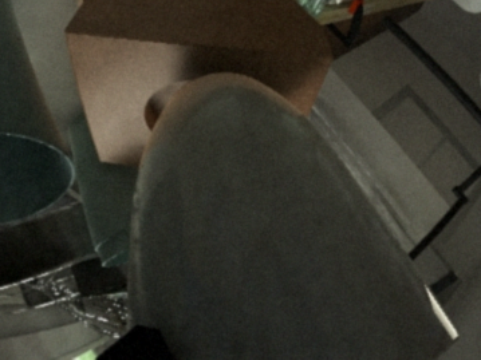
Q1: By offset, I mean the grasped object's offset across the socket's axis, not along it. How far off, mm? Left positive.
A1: -10.9 mm
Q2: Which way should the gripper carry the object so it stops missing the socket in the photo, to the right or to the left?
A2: It should carry it to the left.
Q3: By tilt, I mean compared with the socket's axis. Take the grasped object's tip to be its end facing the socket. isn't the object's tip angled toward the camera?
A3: no
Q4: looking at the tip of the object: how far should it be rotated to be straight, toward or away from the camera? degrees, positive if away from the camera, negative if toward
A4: -12°
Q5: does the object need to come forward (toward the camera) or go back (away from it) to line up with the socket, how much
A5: back, 17.7 mm
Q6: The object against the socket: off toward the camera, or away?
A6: toward the camera
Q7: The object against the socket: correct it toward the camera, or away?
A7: away
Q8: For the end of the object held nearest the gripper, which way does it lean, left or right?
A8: right
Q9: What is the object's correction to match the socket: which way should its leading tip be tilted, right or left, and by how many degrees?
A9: Right, 9 degrees
